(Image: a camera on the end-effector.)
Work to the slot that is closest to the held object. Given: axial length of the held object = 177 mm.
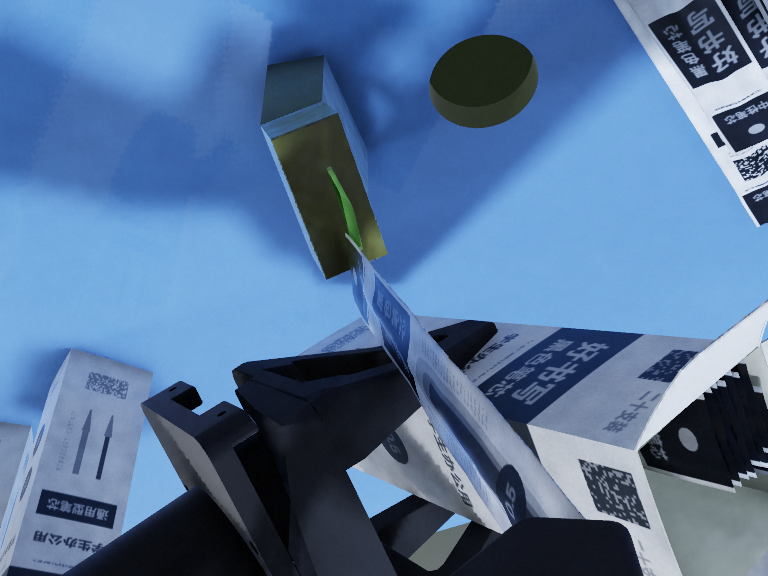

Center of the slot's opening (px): [346, 208]
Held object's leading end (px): [350, 269]
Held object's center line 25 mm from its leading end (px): [367, 292]
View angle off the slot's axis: 20°
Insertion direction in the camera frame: [-0.26, -0.35, 0.90]
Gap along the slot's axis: 5 mm
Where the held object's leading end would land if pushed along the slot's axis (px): [347, 264]

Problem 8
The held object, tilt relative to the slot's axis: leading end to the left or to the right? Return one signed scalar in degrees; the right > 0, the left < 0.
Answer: 1

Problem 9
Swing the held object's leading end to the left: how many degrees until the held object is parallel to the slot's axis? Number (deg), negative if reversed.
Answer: 1

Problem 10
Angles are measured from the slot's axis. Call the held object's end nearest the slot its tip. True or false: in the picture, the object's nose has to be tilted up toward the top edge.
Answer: True

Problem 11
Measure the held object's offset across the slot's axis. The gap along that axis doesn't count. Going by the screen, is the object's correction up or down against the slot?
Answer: The correction is up on the screen.

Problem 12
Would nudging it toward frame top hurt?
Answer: No
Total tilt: 3°
